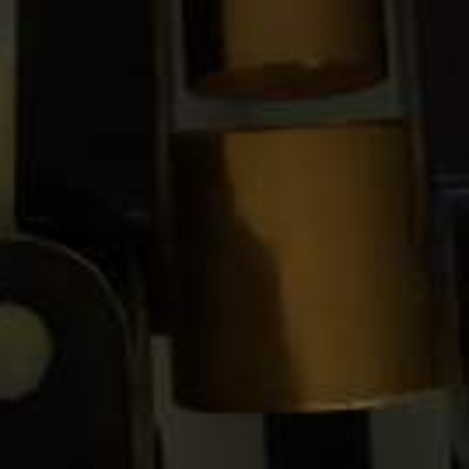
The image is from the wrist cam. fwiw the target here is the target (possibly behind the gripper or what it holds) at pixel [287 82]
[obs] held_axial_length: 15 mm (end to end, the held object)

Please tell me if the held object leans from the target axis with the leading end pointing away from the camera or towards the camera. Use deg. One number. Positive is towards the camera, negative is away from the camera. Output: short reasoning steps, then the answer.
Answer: If it were straight, the held object would be seen about 80° from end-on
It's seen about 89° from end-on
Its tail end leans 89 - 80 = 9° away from the camera, so its leading end points towards the camera
Final answer: 9
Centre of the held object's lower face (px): [292, 125]
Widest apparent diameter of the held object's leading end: 271 px
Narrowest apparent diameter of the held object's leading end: 6 px
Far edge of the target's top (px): [288, 101]
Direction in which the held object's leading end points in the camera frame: [-0.06, -1.00, 0.06]
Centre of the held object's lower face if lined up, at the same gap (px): [290, 126]
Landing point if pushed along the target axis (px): [290, 81]
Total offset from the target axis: 0.3 mm
